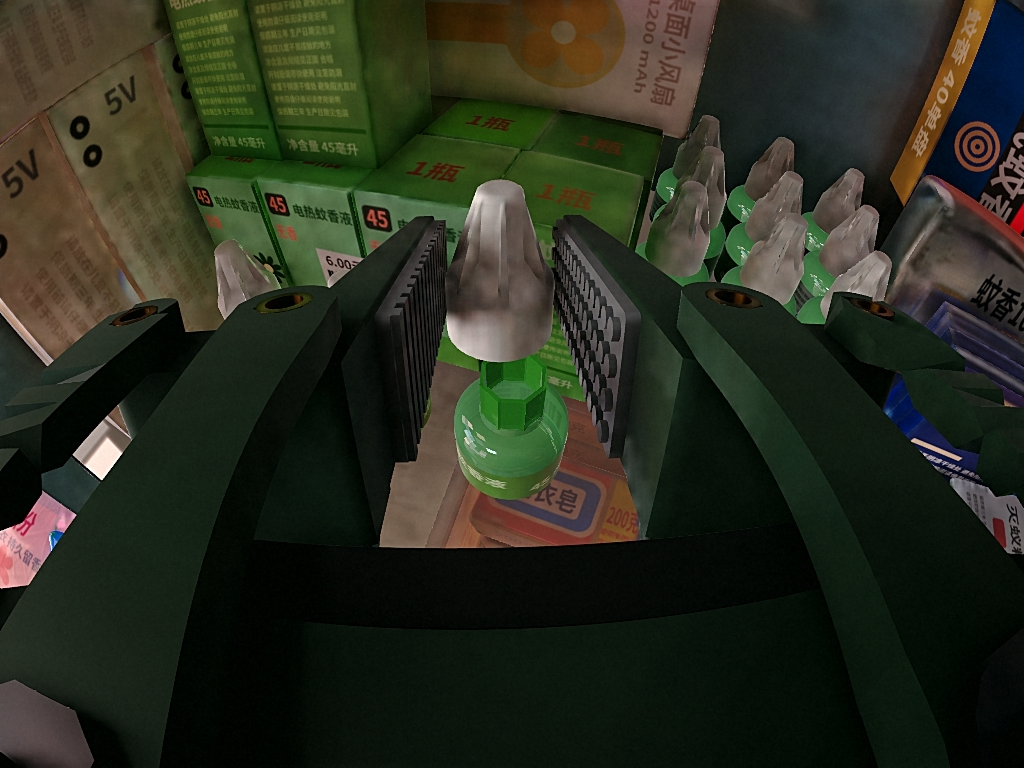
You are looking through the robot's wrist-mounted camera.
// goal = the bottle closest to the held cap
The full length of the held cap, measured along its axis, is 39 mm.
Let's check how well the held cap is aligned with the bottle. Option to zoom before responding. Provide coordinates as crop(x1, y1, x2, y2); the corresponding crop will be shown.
crop(300, 110, 660, 470)
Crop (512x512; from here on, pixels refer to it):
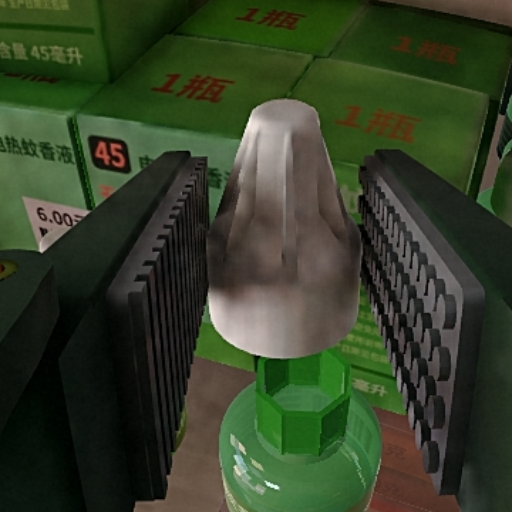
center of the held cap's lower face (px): (283, 305)
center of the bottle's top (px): (303, 377)
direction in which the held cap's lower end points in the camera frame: [-0.02, 0.66, 0.75]
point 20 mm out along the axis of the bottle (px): (306, 315)
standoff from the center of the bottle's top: 25.8 mm
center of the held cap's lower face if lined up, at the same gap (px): (307, 295)
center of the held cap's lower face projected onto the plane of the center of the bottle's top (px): (283, 387)
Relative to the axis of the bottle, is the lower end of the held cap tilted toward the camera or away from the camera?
toward
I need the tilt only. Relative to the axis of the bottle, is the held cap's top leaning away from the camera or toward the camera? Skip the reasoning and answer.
away
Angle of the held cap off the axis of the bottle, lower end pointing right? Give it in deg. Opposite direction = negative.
0
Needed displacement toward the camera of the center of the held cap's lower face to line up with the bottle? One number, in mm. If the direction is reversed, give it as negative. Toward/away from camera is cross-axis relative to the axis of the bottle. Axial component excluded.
-2.8
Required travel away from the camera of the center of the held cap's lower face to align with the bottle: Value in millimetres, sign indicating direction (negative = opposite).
+2.8
